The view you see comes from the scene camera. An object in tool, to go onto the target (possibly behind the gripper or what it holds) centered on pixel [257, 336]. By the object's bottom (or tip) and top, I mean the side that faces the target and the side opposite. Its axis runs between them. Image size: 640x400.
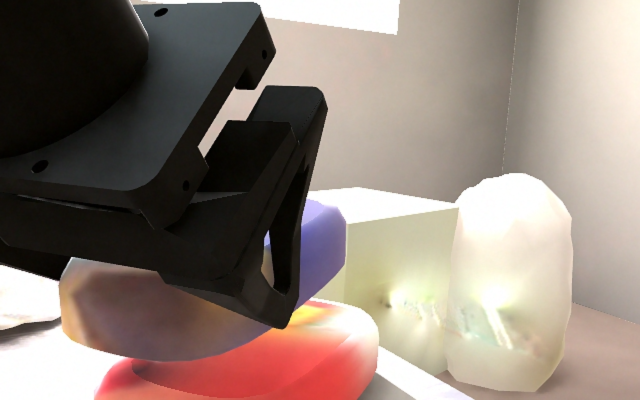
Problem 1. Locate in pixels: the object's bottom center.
(223, 293)
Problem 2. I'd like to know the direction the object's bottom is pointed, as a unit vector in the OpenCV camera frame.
[-0.01, 0.97, 0.23]
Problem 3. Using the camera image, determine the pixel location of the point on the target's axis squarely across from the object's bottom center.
(260, 277)
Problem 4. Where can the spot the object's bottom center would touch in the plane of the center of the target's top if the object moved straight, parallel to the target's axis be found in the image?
(221, 359)
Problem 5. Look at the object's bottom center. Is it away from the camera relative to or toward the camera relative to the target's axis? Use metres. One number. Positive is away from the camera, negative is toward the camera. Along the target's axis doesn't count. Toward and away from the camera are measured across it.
-0.0257
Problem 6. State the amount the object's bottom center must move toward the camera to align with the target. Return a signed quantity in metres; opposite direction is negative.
-0.0257
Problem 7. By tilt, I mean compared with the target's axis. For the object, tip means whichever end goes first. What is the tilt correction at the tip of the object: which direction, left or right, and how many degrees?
Left, 4°
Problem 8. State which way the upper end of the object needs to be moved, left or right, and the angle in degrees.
Right, 4 degrees
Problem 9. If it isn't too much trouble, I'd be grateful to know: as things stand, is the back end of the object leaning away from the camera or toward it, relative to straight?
Toward
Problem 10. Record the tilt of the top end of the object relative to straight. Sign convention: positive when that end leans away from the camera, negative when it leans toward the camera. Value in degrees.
-4°
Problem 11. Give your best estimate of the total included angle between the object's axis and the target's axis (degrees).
6°
